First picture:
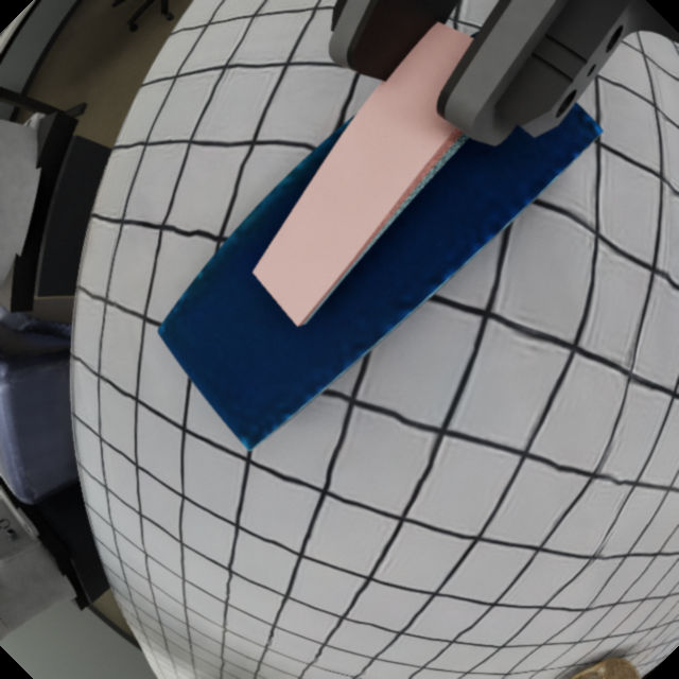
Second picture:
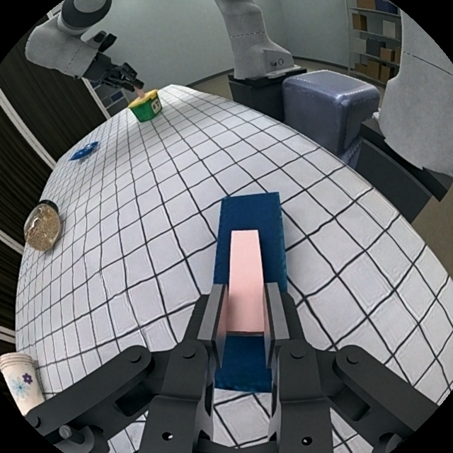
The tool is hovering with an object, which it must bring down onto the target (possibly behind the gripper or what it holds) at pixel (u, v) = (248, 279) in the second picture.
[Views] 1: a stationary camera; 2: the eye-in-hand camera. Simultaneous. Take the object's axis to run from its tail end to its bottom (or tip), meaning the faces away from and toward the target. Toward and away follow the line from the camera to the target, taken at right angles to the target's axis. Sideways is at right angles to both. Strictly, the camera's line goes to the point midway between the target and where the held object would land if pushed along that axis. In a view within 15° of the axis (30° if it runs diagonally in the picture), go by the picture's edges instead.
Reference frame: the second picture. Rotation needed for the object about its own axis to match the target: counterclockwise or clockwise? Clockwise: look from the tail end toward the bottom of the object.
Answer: clockwise
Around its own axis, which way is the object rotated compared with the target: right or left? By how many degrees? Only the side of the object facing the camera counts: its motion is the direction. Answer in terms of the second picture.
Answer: 3.0° right
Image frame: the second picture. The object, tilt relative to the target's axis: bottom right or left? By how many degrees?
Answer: 11.8° left
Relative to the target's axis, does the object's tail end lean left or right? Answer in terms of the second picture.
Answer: right
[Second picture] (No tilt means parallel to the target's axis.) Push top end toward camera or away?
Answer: toward
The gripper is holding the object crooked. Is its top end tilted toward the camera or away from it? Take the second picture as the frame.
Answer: away
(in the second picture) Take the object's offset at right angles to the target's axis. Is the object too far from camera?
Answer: No
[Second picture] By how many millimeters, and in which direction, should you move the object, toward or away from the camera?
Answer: 3 mm away from the camera
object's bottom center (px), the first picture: (378, 175)
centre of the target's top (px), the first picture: (375, 209)
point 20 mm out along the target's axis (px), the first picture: (364, 181)
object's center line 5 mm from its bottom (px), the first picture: (369, 168)
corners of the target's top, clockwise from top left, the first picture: (154, 331), (482, 26), (607, 130), (247, 454)
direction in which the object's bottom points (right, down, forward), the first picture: [0.45, -0.19, 0.87]
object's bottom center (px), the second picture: (245, 277)
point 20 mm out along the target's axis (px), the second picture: (244, 270)
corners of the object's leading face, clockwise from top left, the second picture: (232, 235), (258, 234), (263, 336), (226, 336)
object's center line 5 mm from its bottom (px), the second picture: (245, 273)
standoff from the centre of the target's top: 17 mm
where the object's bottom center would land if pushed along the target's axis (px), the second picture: (249, 284)
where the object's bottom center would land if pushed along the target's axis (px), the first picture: (384, 199)
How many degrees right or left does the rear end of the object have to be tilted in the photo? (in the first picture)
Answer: 15.3° right.
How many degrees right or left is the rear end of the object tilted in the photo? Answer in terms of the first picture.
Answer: 15.3° left.
